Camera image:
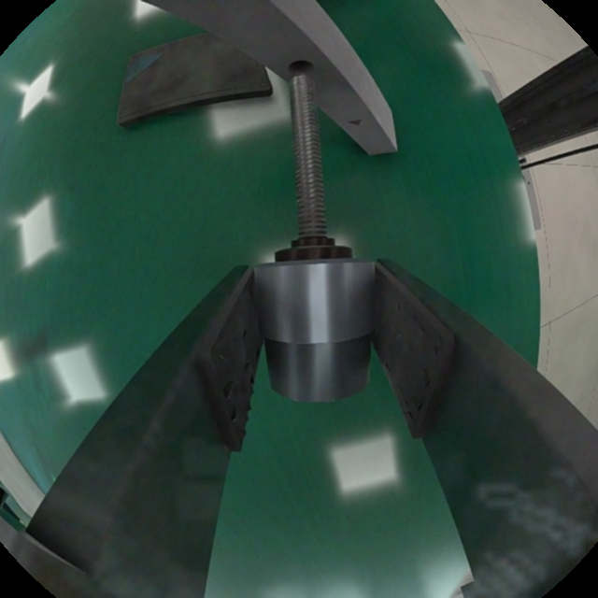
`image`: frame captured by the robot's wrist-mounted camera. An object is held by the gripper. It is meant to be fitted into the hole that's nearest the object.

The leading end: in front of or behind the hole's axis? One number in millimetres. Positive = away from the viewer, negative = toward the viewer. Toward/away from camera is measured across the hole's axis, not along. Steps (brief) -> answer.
Leading end at [301, 82], hole at [301, 67]
Gap along the axis ≈ 9.6 mm
Pushed straight in, it lands at [300, 62]
Its miss has a component of 5.6 px toward the viewer
Scale that way ≈ 1.71 px/mm
Offset = 5.6 / 1.71 = 3.3 mm
Final answer: -3.3

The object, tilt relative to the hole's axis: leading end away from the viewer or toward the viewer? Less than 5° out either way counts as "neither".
neither

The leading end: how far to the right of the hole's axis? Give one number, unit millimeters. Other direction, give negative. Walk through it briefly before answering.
Leading end at [301, 82], hole at [301, 67]
Gap along the axis ≈ 9.6 mm
Pushed straight in, it lands at [300, 62]
Its miss has a component of 0.5 px to the left
Scale that way ≈ 3.02 px/mm
Offset = 0.5 / 3.02 = 0.2 mm
Final answer: -0.2

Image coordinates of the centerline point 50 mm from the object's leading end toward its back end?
[312, 231]

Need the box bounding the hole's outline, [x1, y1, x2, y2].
[288, 60, 314, 74]

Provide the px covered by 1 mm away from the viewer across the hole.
1.7

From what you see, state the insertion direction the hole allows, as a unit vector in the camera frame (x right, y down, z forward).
[-0.05, -0.98, -0.18]

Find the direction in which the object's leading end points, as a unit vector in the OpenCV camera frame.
[-0.06, -0.99, -0.12]
